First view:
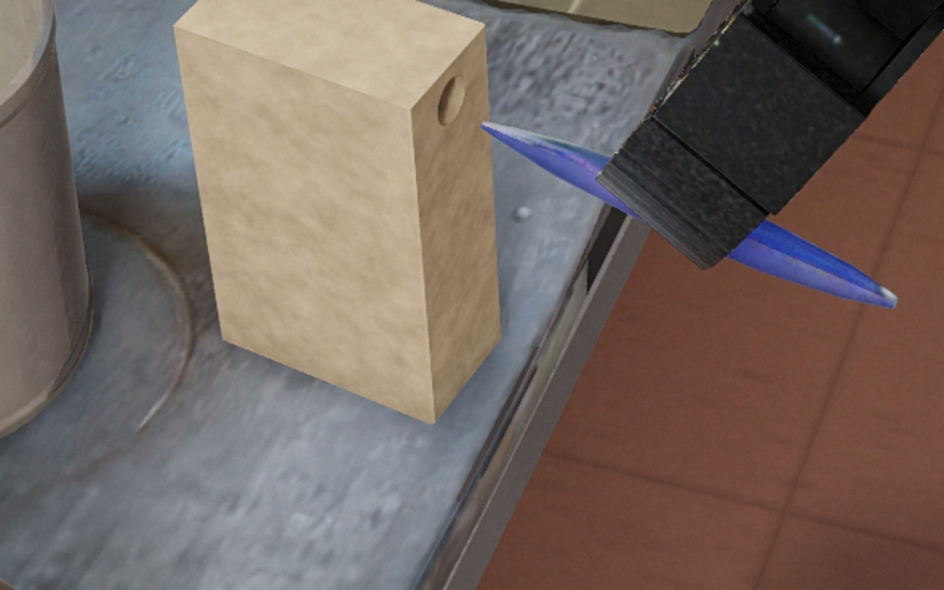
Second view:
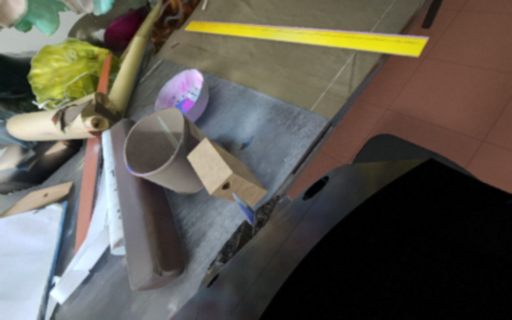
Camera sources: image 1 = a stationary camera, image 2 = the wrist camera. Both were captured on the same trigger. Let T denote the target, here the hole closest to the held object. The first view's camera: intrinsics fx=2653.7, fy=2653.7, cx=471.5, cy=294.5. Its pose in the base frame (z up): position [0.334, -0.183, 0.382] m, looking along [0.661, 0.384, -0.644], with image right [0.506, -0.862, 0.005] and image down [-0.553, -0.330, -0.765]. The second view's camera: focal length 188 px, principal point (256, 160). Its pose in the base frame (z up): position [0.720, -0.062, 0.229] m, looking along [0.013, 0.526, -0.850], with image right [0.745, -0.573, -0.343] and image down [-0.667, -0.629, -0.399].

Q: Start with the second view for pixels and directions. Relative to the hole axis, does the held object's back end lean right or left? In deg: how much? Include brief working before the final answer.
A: Leading end at (232, 192)
20 mm back along its center line: (246, 209)
If it were straight, that would be at (244, 209)
The difference has a component of 1.7 px right
At about 1.21 px/mm, that's 1.7 / 1.21 = 1.4 mm
Its back end leans asin(1.4 / 20) = 4° that way, so its leading end points left
Answer: right, 4°

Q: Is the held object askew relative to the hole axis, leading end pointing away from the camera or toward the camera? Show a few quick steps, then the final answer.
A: If it were straight, the held object would be seen about 61° from end-on
It's seen about 68° from end-on
Its back end leans 68 - 61 = 7° away from the camera, so its leading end points toward the camera
Answer: toward

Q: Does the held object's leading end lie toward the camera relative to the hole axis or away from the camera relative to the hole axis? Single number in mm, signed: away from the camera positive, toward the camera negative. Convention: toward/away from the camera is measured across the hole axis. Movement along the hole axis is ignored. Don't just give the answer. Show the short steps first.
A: The second view: leading end at (232, 192), hole at (227, 185)
The first view: leading end at (481, 124), hole at (451, 100)
Let g be the gap along the axis, d the offset away from the second view's camera, and s the offset to the right in the second view
s ≈ 0.4 mm
In the second view it looks 7.5 mm out along the axis: 0.86 g + 0.52 d = 7.5
In the first view it looks 2.5 mm across the axis (down is positive): 0.89 d - 0.46 s = 2.5
Solving: g = 6.9 mm, d = 3.0 mm
Answer: 3.0
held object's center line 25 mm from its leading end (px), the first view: (598, 175)
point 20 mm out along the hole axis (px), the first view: (542, 132)
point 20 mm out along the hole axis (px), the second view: (238, 202)
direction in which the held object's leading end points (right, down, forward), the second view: [-0.64, -0.64, 0.42]
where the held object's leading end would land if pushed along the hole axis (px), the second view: (228, 186)
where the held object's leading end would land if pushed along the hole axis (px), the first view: (450, 113)
